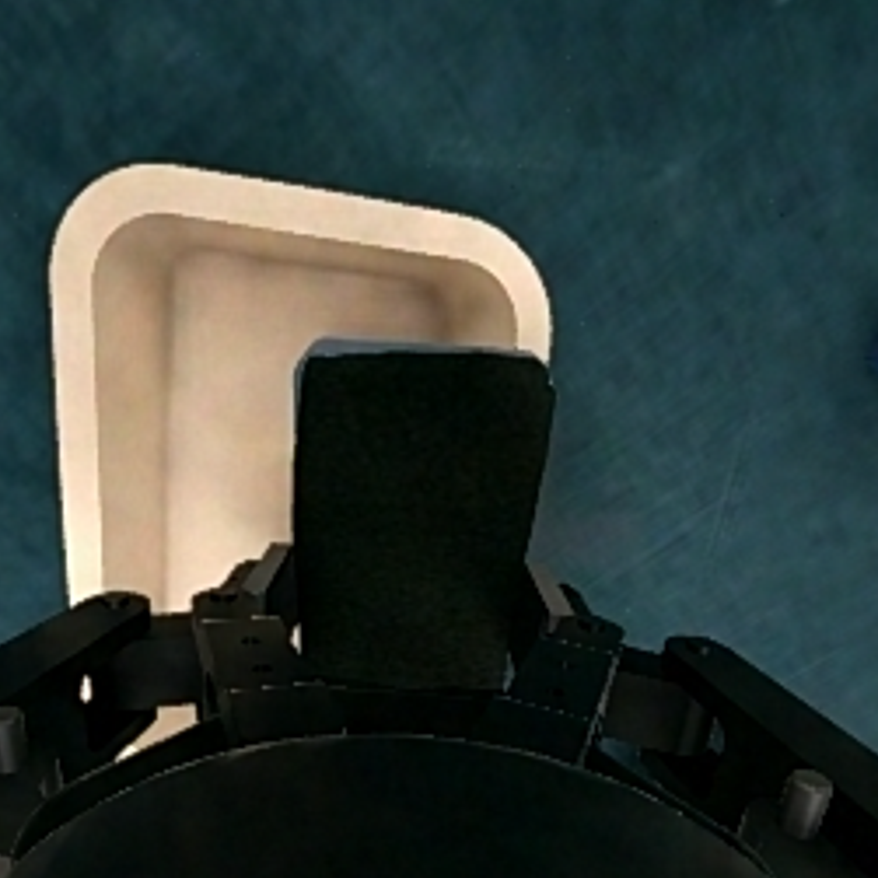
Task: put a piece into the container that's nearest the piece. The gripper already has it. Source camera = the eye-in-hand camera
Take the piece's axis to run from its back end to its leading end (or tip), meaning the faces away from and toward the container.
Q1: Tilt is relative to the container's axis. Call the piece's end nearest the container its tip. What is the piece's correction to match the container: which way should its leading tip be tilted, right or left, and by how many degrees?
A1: Left, 8 degrees
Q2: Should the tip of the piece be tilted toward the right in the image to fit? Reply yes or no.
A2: no
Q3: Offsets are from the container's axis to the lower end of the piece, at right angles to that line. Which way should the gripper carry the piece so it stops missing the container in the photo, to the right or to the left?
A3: It should carry it to the left.
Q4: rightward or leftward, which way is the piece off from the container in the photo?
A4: rightward
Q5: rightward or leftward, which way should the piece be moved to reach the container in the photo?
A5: leftward
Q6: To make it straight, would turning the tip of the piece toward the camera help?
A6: No
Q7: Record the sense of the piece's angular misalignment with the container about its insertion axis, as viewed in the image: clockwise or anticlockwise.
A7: anticlockwise
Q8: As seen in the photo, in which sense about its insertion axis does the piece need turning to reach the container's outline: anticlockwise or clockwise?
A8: clockwise
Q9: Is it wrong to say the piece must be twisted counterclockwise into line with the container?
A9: Yes
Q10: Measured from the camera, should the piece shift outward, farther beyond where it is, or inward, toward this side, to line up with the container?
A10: Outward
